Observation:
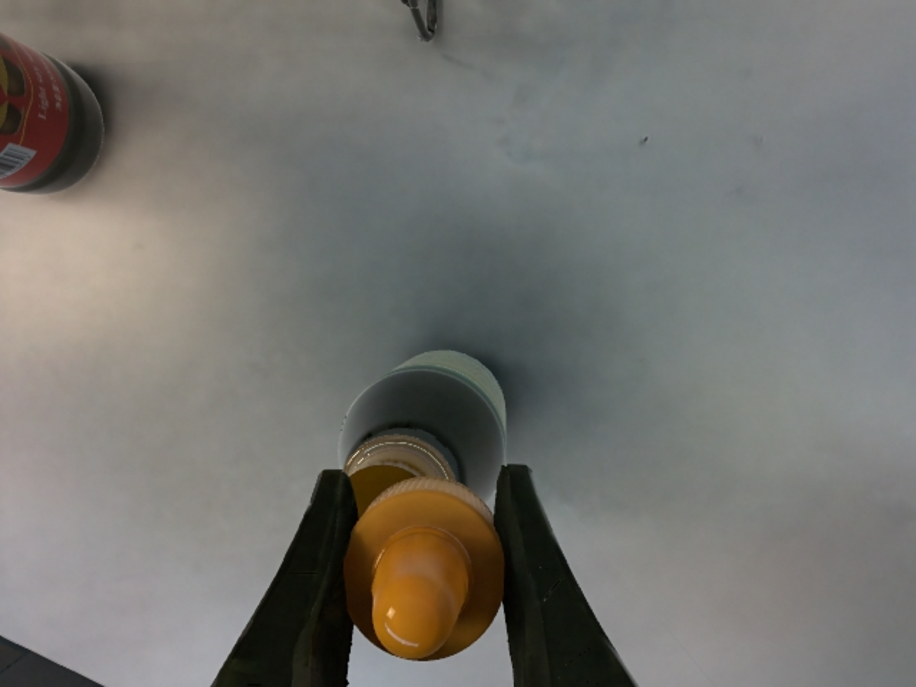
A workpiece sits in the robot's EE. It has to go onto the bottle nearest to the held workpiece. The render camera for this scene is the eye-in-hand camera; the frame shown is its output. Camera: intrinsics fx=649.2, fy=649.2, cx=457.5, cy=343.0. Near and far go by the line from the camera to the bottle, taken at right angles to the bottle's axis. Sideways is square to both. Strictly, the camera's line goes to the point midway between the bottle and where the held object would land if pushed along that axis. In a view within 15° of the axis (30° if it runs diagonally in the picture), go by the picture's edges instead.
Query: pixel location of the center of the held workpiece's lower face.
[428, 551]
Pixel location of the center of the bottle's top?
[383, 518]
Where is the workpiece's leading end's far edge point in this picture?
[398, 623]
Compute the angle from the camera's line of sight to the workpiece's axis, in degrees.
12°
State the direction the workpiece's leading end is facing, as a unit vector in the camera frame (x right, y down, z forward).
[0.01, 0.10, 0.99]
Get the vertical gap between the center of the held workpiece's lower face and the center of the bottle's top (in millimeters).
14.4 mm
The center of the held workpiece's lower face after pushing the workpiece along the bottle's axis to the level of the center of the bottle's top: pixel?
[435, 527]
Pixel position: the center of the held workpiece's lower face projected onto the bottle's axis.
[371, 541]
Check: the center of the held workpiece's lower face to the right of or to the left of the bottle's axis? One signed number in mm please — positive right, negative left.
11.7
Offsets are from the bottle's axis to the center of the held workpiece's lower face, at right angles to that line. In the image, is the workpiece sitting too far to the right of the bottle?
Yes
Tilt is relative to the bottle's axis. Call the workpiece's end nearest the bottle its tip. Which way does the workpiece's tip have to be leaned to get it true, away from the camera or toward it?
Toward
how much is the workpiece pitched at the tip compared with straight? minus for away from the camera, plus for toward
-10°
